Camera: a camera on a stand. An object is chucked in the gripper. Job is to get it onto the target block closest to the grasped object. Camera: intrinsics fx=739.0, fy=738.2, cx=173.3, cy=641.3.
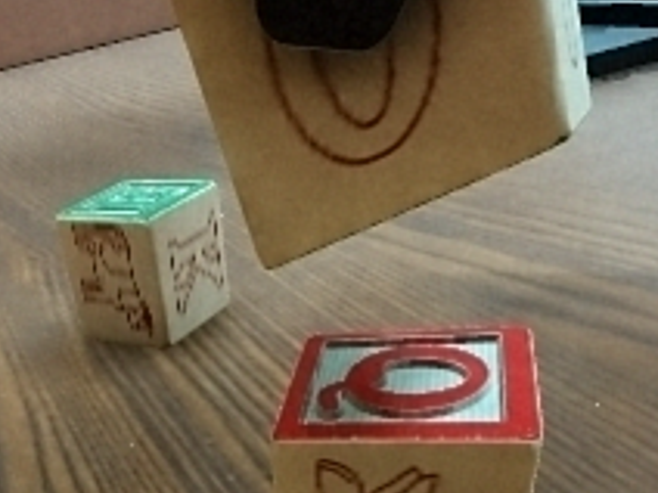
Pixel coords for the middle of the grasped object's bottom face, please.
(428, 192)

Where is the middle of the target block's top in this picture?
(407, 377)

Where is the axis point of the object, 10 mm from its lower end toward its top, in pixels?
(404, 88)

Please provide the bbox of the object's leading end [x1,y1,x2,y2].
[259, 111, 593, 276]

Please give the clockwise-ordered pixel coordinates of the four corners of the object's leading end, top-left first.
(259, 276), (340, 223), (593, 111), (571, 141)

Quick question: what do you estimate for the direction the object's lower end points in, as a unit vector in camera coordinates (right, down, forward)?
[0.40, 0.81, 0.42]

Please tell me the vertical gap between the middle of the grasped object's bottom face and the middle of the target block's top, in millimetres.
20.0 mm

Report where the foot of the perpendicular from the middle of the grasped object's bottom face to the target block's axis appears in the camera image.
(417, 200)

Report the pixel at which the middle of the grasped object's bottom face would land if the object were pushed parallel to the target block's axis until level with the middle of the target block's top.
(416, 368)

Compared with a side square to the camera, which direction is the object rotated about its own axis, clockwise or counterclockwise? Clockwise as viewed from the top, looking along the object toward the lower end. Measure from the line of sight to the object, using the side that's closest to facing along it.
Clockwise

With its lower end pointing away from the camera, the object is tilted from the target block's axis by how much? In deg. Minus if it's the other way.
-11

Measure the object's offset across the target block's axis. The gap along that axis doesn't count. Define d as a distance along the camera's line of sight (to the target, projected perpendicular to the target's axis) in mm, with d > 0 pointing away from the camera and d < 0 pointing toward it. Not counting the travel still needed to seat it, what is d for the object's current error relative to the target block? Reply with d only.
2.4

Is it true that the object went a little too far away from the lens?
Yes

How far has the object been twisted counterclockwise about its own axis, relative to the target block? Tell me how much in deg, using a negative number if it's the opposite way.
-9

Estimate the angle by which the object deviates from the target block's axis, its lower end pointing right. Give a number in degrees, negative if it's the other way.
18
